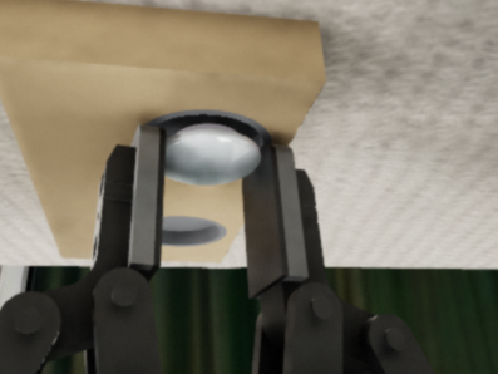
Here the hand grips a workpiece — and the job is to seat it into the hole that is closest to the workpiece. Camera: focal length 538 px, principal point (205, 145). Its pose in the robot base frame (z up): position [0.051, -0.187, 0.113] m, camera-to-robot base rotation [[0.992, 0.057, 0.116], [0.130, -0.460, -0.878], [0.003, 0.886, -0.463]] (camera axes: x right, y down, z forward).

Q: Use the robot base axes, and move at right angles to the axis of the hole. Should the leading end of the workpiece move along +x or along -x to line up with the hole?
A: -x
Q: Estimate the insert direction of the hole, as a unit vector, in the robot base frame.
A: [0.00, 0.00, -1.00]
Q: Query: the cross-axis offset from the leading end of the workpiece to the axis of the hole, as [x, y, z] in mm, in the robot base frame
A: [-0.7, -3.4, 0.0]
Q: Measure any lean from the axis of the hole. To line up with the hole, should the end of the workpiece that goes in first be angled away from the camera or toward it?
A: toward
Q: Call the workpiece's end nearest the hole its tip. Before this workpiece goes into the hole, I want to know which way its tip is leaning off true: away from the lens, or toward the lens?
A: Away from the lens
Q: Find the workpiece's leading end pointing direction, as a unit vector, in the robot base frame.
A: [-0.01, -0.03, -1.00]
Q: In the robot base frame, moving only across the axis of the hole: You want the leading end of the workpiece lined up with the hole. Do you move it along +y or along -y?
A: -y
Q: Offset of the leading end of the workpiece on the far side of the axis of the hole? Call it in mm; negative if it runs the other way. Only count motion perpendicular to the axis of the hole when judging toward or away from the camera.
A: -3.2
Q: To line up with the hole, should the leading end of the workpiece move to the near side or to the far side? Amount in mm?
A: Far side, 3.2 mm
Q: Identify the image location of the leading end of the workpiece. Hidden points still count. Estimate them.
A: (206, 141)
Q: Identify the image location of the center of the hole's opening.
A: (202, 145)
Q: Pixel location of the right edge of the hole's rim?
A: (262, 145)
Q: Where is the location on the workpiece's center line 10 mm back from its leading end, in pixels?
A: (207, 173)
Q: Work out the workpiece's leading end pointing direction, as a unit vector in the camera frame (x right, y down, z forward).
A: [-0.02, -0.87, 0.49]
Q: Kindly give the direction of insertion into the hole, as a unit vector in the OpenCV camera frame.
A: [0.00, -0.89, 0.46]
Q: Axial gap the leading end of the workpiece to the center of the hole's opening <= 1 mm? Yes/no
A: Yes
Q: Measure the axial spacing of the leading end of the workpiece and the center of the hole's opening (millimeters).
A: 0.5 mm
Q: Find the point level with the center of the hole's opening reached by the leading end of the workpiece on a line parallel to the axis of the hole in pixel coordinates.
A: (206, 140)
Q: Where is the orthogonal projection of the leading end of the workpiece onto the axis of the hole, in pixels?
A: (202, 147)
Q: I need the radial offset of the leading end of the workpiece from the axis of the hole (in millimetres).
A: 3.4 mm
